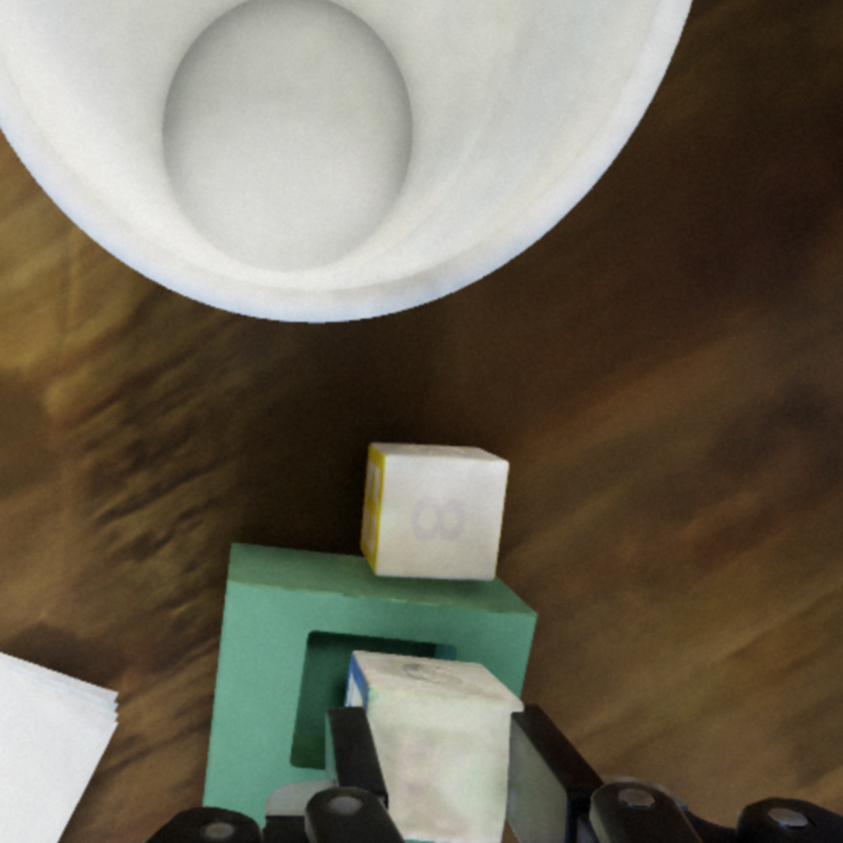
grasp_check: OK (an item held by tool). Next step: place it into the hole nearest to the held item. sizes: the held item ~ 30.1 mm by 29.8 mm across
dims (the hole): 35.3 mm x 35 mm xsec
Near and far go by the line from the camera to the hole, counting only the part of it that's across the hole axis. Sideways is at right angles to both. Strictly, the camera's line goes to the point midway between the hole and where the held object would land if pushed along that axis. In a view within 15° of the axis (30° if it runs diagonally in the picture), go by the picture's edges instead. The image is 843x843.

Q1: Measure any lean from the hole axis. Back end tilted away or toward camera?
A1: toward
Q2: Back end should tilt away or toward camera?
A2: away
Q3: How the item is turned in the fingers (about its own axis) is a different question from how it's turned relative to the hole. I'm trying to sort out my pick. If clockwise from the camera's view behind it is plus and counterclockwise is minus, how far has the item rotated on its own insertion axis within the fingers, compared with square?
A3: 7.3°
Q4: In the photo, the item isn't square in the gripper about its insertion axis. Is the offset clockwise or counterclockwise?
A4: Clockwise
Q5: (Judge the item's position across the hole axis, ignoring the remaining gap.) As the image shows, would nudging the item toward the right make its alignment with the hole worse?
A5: Yes
